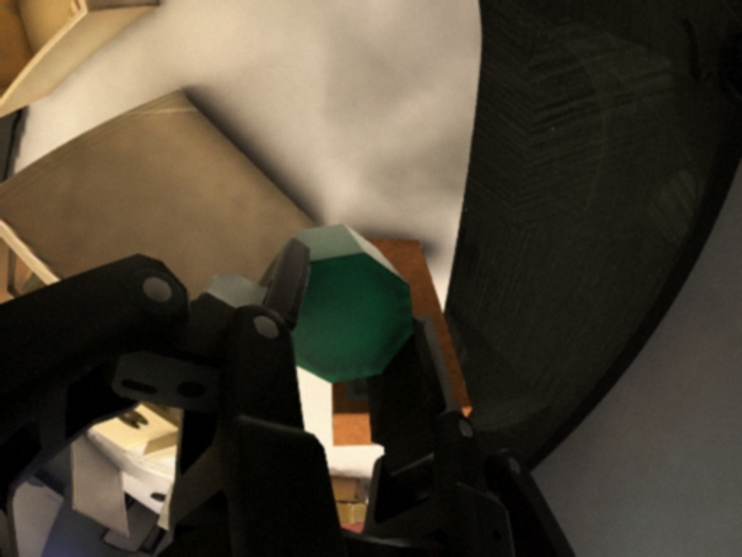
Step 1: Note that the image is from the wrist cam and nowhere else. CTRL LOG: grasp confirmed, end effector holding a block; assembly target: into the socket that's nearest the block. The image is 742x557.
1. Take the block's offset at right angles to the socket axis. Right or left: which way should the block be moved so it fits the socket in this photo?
right
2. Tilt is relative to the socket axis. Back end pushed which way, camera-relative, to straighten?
Toward the camera.
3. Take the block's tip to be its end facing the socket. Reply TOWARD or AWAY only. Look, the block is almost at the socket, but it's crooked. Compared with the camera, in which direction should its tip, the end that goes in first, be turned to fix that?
AWAY
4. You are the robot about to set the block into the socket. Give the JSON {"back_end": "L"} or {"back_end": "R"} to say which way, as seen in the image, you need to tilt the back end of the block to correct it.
{"back_end": "R"}
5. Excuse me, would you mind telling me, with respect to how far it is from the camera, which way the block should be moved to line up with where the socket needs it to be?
Farther from the camera
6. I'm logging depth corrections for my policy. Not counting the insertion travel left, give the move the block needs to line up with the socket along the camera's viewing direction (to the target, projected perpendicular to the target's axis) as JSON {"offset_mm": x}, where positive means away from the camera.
{"offset_mm": 23}
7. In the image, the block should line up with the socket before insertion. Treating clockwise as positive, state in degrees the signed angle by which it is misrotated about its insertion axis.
-7.2°
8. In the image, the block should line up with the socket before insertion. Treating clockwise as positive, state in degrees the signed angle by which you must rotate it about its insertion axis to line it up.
+7.2°
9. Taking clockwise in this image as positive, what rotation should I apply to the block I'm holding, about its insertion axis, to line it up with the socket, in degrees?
+7.2°
